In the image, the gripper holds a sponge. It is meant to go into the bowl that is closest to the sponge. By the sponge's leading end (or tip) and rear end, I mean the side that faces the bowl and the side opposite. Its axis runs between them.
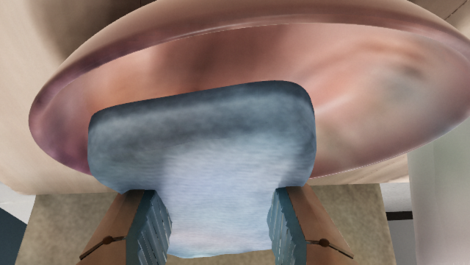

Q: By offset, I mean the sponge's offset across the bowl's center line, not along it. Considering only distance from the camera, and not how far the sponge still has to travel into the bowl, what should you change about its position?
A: Move it farther from the camera

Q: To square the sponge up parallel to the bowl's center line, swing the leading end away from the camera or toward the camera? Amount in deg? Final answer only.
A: Toward, 11.9 deg

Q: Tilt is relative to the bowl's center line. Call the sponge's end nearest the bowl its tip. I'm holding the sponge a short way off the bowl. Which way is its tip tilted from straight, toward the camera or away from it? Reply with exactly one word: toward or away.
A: away

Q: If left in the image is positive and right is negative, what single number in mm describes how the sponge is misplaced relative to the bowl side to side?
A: +20.1 mm

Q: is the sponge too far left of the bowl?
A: yes

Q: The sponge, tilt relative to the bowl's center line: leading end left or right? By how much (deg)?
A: Right, 0.7 deg

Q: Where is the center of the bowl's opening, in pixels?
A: (256, 144)

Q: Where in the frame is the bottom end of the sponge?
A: (216, 175)

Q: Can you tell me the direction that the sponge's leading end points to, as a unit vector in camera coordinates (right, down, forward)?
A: [-0.06, -0.85, 0.53]

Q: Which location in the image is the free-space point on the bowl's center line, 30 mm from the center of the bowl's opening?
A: (262, 203)

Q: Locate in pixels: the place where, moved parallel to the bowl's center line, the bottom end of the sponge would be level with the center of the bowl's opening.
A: (214, 135)
